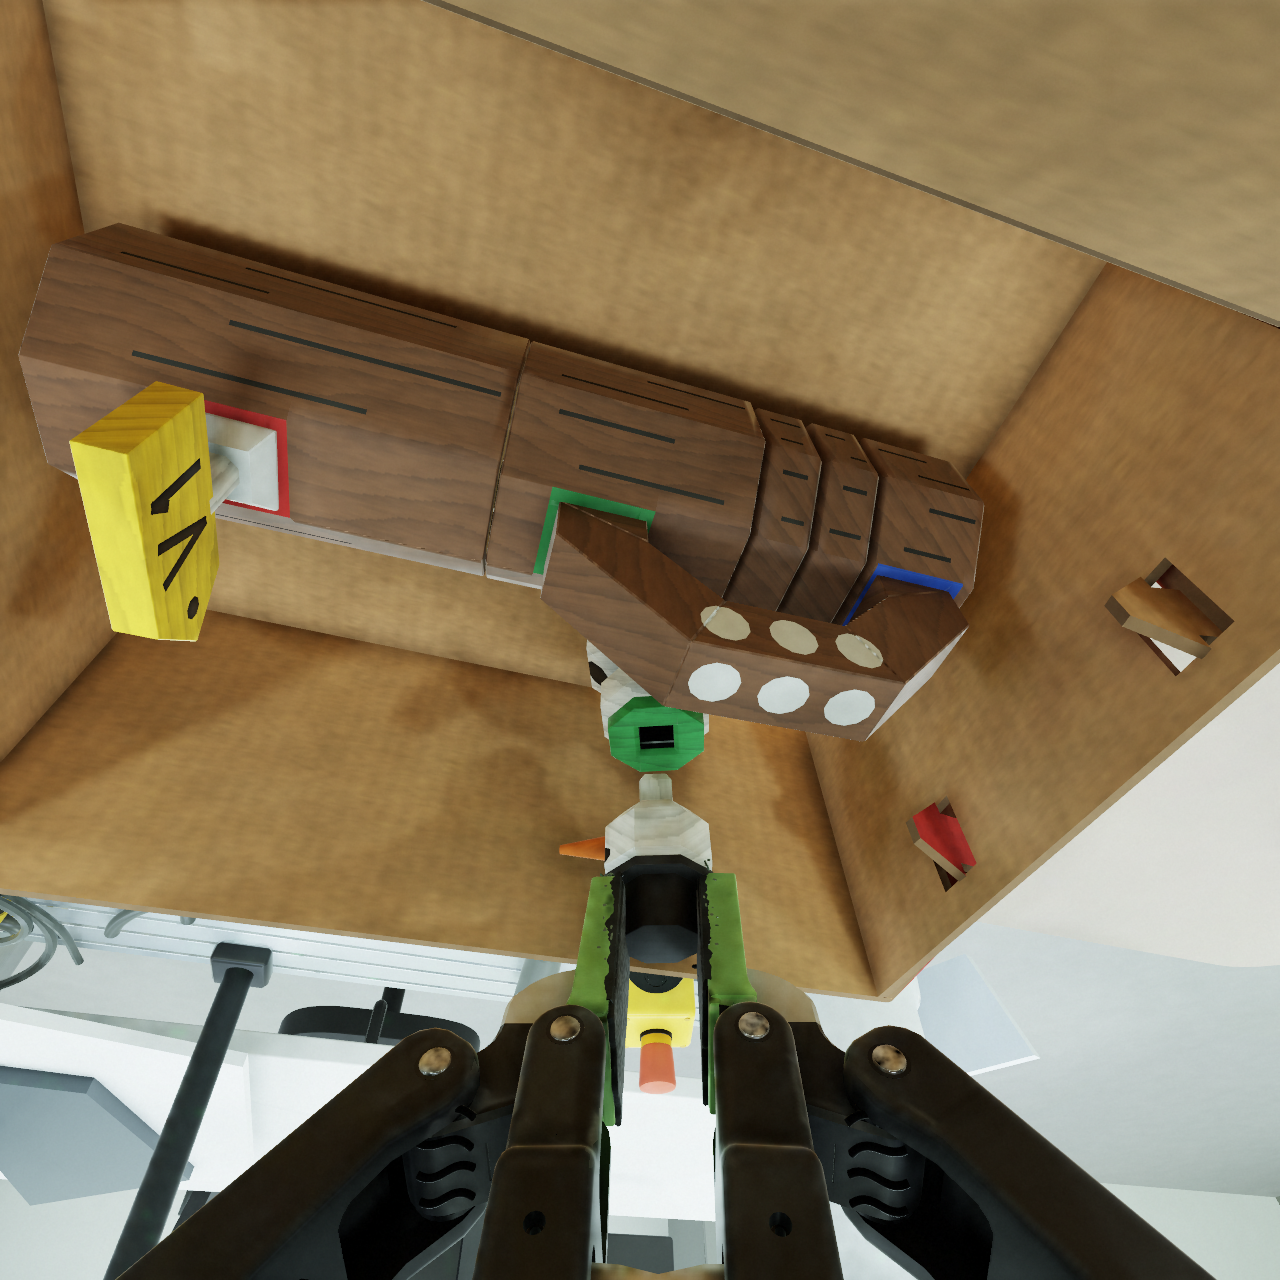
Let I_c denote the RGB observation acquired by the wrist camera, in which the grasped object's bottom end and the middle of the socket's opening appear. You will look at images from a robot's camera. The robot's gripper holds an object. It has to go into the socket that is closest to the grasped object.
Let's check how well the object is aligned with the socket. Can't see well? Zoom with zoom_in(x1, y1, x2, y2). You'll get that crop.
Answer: zoom_in(570, 710, 770, 910)
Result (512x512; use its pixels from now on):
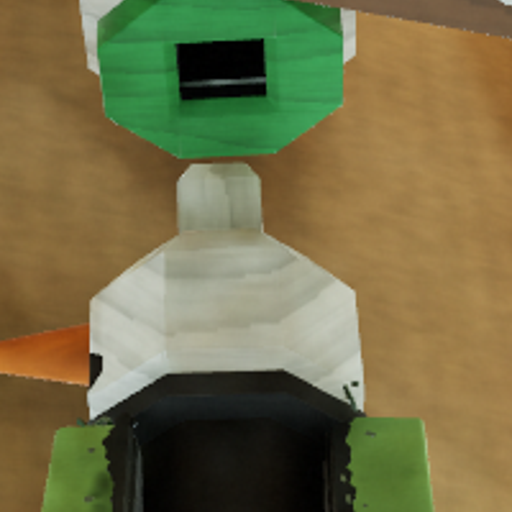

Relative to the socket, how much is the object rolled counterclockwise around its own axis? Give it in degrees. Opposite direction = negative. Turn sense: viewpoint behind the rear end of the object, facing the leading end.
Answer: -1

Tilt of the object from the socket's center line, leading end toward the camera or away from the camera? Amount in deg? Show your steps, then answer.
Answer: Leading end at (218, 178)
30 mm back along its center line: (228, 455)
If it were straight, that would be at (230, 452)
The difference has a component of 3.6 px away from the camera
At about 6.23 px/mm, that's 3.6 / 6.23 = 0.6 mm
Its rear end leans asin(0.6 / 30) = 1° that way, so its leading end points toward the camera
Final answer: 1 deg toward

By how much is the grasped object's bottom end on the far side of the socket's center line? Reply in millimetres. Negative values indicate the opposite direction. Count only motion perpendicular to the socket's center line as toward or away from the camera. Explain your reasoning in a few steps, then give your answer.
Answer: Leading end at (218, 178), socket at (222, 79)
Gap along the axis ≈ 9.8 mm
Pushed straight in, it lands at (215, 104)
Its miss has a component of 24.8 px away from the camera
Scale that way ≈ 6.49 px/mm
Offset = 24.8 / 6.49 = 3.8 mm
Final answer: 3.8
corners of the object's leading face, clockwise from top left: (184, 158), (251, 156), (252, 198), (186, 200)
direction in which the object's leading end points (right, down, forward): [-0.01, -0.65, 0.76]
